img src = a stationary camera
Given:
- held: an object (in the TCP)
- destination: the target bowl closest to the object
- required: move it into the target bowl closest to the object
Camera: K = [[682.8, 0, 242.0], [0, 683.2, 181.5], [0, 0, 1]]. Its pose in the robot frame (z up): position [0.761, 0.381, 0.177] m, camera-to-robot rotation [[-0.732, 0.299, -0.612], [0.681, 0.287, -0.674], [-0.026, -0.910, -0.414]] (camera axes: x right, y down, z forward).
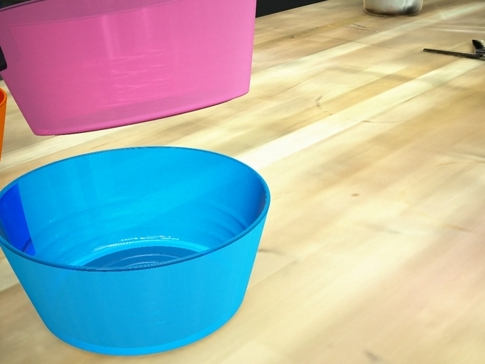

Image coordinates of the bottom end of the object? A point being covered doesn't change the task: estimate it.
(144, 114)
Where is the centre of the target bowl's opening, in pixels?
(132, 197)
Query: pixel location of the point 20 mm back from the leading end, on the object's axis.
(134, 69)
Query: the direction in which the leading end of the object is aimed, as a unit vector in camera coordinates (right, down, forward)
[0.19, 0.96, 0.19]
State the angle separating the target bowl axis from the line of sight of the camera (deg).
65
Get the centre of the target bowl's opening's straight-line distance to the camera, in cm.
30.0 cm
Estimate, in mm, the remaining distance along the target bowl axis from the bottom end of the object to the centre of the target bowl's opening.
31.5 mm
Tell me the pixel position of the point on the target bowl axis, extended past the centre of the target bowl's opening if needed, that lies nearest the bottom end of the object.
(125, 128)
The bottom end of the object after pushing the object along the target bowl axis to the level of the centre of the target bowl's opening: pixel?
(150, 180)
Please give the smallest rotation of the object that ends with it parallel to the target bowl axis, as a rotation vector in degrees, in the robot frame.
[-16, 2, 0]
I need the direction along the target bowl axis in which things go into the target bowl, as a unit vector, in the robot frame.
[0.00, 0.00, -1.00]
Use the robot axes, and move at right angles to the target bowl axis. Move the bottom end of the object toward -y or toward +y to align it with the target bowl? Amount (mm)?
9.3 mm +y
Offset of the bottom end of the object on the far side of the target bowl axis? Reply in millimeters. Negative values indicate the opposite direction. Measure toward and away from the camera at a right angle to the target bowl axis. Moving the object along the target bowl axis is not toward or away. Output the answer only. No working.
+16.7
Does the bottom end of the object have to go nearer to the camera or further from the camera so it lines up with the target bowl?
nearer
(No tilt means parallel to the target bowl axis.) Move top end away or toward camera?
toward
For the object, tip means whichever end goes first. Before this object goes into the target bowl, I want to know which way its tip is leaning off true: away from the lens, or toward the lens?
Toward the lens
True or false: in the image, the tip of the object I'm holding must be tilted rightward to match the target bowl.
False
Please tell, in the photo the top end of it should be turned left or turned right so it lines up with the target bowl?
right
